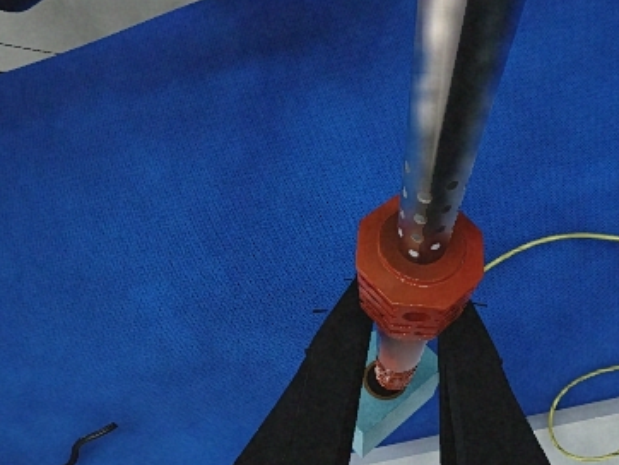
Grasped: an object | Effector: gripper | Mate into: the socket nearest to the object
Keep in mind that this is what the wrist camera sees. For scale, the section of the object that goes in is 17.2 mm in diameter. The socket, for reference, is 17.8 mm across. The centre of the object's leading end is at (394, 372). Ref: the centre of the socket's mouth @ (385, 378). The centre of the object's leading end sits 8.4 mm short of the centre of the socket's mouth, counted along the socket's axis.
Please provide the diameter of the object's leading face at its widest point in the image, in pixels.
37 px
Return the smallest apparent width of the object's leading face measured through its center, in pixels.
36 px
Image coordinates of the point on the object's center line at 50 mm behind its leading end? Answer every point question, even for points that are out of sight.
(401, 339)
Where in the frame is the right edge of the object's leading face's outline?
(412, 375)
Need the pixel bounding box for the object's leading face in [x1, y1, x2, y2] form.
[375, 354, 412, 390]
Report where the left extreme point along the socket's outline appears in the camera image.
(366, 375)
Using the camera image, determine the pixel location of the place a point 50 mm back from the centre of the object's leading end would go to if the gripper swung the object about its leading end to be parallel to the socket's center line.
(405, 312)
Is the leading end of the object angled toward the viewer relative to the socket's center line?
No
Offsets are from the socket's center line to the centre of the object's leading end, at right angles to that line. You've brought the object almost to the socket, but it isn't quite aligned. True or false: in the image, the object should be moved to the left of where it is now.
True
